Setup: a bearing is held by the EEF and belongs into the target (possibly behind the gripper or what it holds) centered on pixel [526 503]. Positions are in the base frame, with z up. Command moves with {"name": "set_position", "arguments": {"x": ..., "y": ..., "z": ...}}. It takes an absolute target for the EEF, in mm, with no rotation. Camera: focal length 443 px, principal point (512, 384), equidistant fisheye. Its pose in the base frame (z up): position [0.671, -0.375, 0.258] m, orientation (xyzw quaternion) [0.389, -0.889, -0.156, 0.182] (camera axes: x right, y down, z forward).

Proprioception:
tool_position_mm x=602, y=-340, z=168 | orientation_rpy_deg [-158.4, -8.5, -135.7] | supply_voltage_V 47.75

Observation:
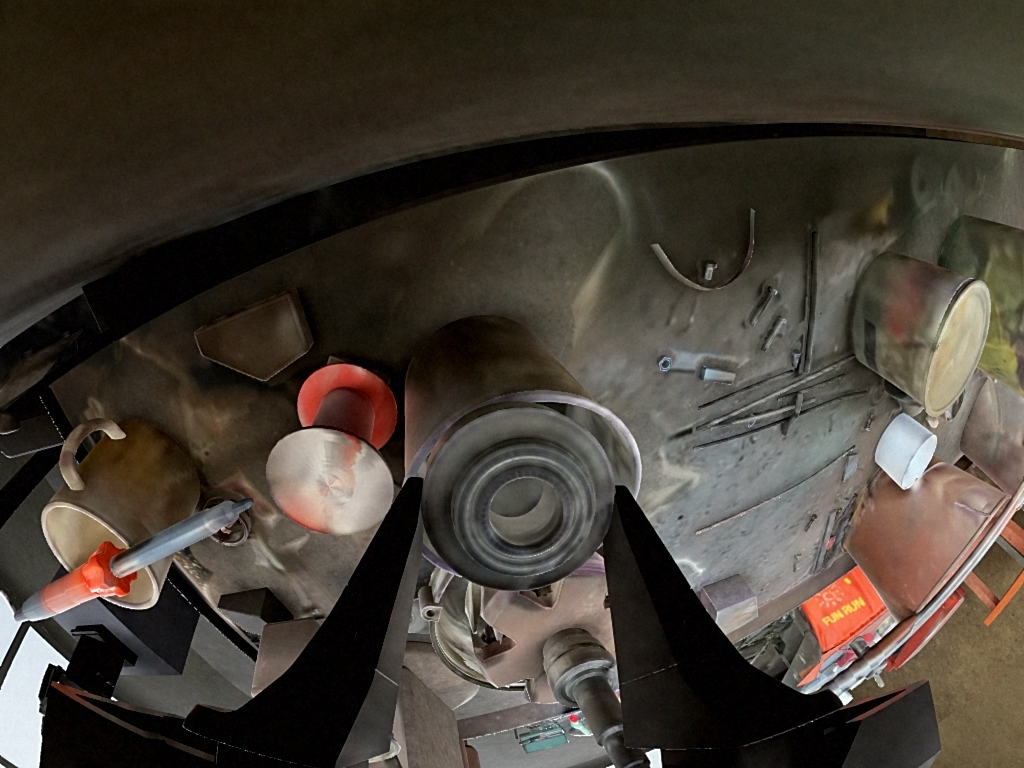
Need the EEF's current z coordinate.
168
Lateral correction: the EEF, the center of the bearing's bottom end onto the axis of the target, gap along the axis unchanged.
{"name": "set_position", "arguments": {"x": 578, "y": -331, "z": 168}}
